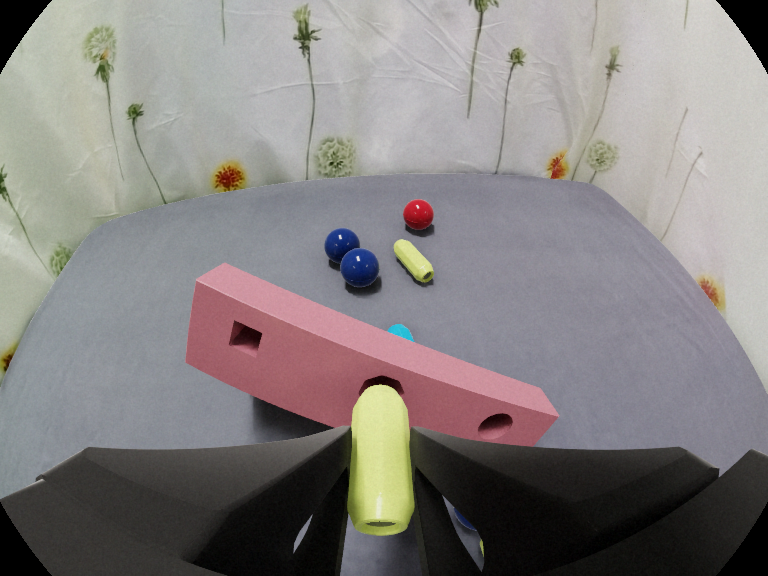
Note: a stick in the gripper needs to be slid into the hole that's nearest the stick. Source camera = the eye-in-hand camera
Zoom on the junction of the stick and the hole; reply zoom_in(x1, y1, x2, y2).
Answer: zoom_in(240, 260, 540, 560)
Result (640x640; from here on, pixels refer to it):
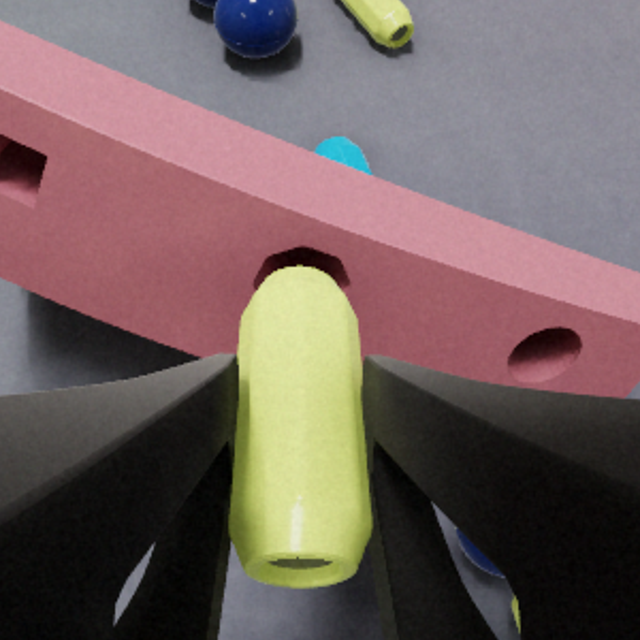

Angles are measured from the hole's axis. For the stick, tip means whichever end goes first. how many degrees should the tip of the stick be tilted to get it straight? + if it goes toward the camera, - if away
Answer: -5°

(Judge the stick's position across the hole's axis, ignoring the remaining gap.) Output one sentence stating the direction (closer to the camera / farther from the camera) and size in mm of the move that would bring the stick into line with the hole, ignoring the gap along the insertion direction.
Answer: Move it 11.0 mm farther from the camera.

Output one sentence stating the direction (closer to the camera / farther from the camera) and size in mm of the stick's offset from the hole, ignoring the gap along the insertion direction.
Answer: The stick is 11.0 mm closer to the camera.

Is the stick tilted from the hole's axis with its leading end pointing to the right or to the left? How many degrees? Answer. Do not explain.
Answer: 0 degrees

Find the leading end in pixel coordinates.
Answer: (299,293)

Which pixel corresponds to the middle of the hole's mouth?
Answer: (302,285)

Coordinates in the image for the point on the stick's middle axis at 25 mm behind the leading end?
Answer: (299,409)

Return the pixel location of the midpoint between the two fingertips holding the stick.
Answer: (300,395)

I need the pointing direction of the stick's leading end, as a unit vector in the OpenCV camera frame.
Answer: [-0.01, -0.40, 0.91]

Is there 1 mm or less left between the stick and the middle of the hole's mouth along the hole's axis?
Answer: no

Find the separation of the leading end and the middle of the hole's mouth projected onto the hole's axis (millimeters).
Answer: 15.8

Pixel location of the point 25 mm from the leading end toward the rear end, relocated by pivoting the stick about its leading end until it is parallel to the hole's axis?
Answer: (299,400)

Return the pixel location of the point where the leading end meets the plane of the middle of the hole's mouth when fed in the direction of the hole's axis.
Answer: (299,242)

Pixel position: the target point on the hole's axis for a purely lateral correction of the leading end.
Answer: (302,338)

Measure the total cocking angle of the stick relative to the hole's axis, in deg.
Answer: 5
